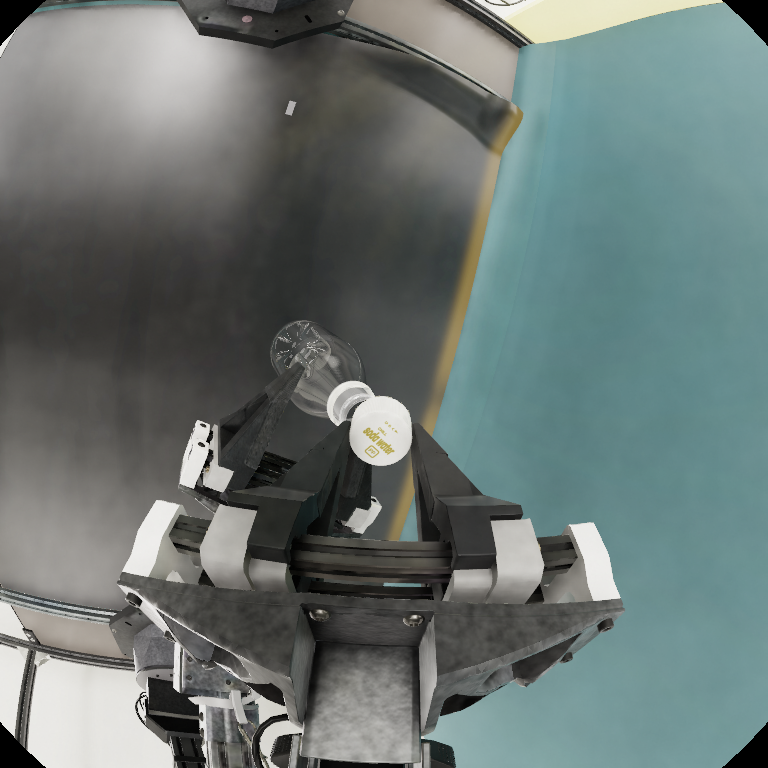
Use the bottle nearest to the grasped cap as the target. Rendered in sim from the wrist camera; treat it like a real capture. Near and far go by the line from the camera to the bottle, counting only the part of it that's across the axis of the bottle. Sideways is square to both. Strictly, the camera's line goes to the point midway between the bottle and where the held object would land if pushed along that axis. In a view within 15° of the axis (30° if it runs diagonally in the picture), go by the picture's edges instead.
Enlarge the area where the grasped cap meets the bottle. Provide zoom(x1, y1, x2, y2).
zoom(310, 340, 440, 470)
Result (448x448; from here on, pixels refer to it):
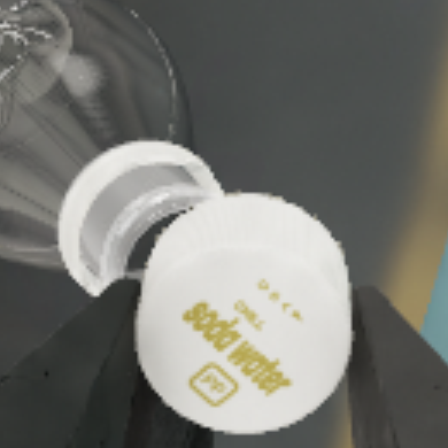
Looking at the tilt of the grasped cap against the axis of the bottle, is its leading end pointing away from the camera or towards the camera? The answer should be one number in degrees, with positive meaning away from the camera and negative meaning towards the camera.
17
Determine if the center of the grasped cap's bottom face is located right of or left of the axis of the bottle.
Right
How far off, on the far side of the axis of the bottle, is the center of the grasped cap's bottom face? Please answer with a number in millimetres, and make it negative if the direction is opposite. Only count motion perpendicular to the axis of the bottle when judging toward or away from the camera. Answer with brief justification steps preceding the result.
Leading end at [246, 287], bottle at [185, 270]
Gap along the axis ≈ 24.8 mm
Pushed straight on, it lands at [185, 227]
Its miss has a component of 30.5 px towards the camera
Scale that way ≈ 5.09 px/mm
Offset = 30.5 / 5.09 = 6.0 mm
=> -6.0
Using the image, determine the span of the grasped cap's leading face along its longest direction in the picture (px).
205
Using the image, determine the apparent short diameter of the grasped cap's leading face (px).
183
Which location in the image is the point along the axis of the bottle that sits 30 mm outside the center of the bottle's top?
[259, 348]
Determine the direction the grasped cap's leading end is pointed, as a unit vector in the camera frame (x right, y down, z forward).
[0.02, -0.33, 0.94]
